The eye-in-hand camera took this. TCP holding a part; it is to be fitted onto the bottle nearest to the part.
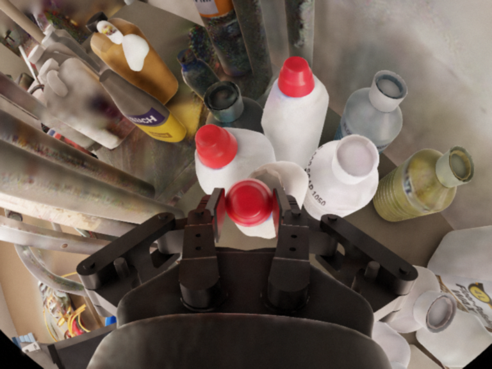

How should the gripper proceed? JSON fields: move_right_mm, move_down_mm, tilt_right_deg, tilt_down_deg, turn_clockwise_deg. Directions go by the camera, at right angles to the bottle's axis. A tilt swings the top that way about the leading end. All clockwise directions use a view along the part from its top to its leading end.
{"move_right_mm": 10.8, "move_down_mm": -13.1, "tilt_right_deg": -8, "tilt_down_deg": -9, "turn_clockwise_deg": 0}
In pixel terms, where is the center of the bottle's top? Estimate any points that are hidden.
(264, 185)
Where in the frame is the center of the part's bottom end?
(249, 202)
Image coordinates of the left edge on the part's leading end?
(224, 203)
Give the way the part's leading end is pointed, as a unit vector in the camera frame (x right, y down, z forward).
[0.05, 0.09, 1.00]
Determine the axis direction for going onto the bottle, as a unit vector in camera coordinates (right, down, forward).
[0.19, 0.23, 0.95]
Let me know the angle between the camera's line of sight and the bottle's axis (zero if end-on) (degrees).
15°
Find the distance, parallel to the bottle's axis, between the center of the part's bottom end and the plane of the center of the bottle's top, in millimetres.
Hard to tell from nearly end-on: roughly 0 to 13 mm. A side view would help.
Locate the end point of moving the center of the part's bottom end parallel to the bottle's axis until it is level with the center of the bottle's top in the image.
(250, 203)
